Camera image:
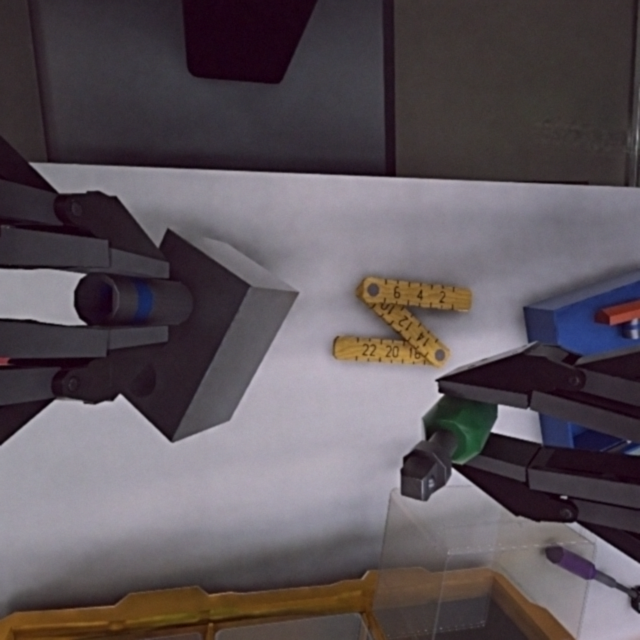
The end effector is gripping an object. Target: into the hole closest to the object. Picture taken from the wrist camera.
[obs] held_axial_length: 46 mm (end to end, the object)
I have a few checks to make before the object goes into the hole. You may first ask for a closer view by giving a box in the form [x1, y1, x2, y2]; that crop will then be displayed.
[70, 220, 260, 410]
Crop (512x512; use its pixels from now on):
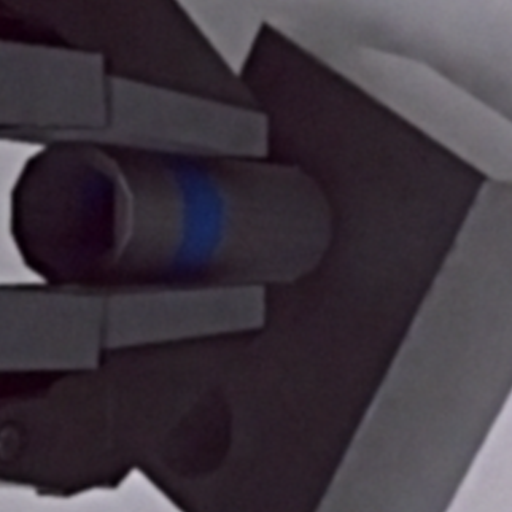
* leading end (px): [281, 224]
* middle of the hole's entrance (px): [284, 224]
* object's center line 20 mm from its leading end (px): [202, 220]
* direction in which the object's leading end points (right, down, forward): [0.25, -0.01, 0.97]
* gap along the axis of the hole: 3.2 mm
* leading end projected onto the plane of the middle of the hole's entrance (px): [295, 224]
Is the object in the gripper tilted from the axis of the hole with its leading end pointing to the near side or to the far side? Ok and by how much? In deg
9 degrees to the far side
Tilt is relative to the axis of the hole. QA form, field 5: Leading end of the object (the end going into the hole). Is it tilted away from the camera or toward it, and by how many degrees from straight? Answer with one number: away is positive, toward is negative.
9°
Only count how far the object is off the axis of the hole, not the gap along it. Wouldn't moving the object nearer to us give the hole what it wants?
No
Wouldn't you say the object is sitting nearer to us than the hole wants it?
Yes
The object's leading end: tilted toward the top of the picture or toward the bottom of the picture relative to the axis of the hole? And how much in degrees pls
0 degrees
